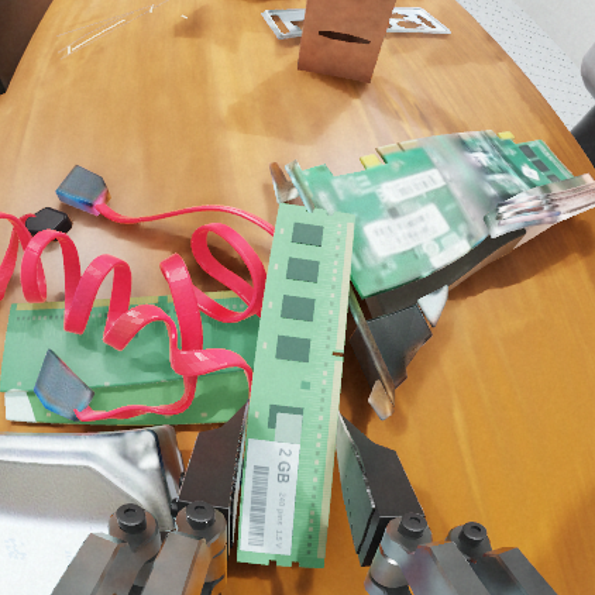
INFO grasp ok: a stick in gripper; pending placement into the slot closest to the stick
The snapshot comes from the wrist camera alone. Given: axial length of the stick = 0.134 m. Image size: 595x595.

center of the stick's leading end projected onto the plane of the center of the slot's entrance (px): (345, 37)
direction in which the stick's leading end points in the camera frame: [0.10, -0.93, 0.34]
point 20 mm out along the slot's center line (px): (341, 52)
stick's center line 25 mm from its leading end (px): (309, 268)
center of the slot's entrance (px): (344, 37)
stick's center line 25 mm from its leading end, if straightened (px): (309, 266)

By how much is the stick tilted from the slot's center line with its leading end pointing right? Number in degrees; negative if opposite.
0

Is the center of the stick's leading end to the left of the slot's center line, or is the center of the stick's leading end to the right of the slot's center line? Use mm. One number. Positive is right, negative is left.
1
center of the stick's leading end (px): (317, 208)

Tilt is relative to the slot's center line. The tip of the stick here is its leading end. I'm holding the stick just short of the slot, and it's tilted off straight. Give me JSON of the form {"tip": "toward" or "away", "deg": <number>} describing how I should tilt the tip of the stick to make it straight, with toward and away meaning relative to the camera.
{"tip": "away", "deg": 5}

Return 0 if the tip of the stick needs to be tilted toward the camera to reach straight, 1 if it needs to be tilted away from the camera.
1
